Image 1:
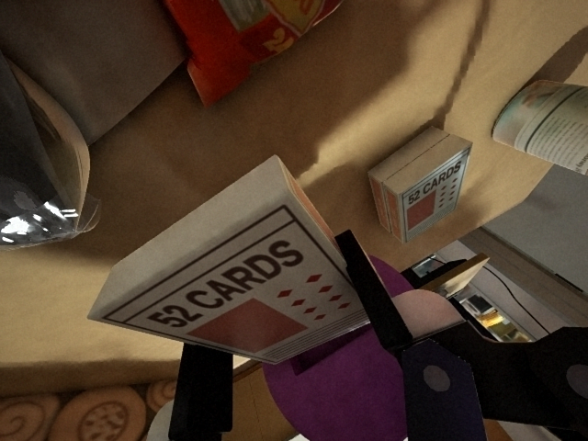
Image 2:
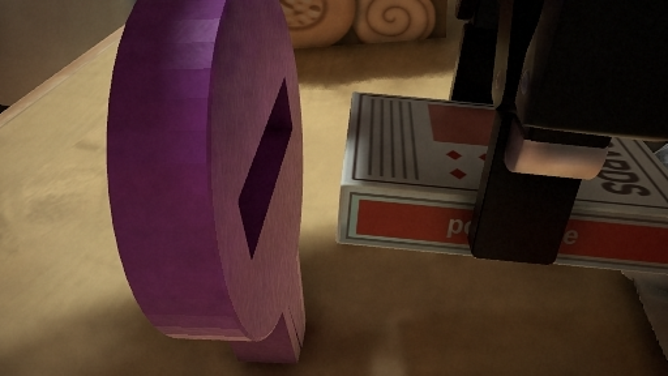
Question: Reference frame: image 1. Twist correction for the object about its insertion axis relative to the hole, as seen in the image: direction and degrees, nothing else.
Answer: counterclockwise 8.3°
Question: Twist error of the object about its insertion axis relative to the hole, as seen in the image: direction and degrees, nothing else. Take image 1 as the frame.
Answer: clockwise 8.3°
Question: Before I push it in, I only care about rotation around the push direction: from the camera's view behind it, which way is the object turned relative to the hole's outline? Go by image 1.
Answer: Clockwise
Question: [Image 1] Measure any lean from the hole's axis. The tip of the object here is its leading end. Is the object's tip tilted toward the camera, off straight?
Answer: Yes.
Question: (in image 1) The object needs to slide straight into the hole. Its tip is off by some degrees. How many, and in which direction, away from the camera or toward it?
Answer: 7.3 degrees, toward the camera.
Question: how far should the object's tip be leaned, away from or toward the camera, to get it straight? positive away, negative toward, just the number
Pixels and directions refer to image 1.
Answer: +7.3°
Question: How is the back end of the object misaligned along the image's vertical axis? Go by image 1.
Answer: Tilted up
